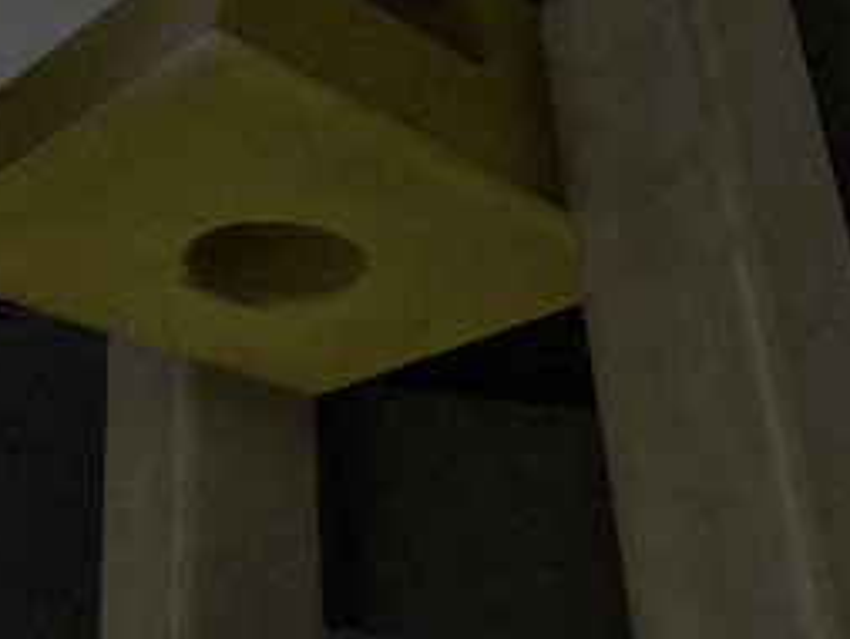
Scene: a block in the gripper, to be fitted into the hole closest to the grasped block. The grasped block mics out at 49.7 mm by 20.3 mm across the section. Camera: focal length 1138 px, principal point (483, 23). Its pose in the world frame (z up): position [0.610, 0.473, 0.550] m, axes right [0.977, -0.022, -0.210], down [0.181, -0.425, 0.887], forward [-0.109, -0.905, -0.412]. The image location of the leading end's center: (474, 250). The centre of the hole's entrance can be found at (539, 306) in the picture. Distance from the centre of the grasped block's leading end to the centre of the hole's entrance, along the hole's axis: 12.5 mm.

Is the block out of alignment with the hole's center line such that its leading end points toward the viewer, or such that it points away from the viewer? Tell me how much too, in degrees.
0°

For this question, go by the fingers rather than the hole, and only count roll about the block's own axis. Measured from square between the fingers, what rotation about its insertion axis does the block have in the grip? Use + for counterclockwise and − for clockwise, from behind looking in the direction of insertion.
2°

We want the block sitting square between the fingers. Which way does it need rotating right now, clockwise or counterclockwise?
It needs rotating clockwise, by 2°.

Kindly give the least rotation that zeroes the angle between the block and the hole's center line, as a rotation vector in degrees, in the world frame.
[0, 0, -1]

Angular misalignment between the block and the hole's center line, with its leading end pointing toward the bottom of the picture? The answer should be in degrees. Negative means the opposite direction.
0

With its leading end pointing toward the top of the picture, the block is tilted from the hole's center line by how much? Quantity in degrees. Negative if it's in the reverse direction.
0

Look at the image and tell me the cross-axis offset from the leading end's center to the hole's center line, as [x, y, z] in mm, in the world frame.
[-0.6, -0.5, 2.4]

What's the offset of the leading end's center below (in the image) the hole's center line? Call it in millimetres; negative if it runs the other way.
-2.5

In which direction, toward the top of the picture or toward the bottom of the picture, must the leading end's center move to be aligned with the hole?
down

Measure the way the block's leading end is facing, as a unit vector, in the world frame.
[0.68, -0.74, 0.00]

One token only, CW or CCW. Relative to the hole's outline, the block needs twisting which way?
CW

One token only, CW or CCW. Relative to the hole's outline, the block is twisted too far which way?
CCW

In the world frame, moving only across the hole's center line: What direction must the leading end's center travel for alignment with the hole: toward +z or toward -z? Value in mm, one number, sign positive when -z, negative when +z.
-2.4

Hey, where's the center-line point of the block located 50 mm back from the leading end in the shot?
(54, 57)

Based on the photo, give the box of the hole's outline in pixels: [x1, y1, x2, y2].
[372, 208, 743, 423]

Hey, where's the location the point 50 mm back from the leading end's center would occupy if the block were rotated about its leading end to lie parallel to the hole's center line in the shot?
(57, 55)

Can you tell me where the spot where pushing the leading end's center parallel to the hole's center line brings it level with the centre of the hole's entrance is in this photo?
(548, 285)
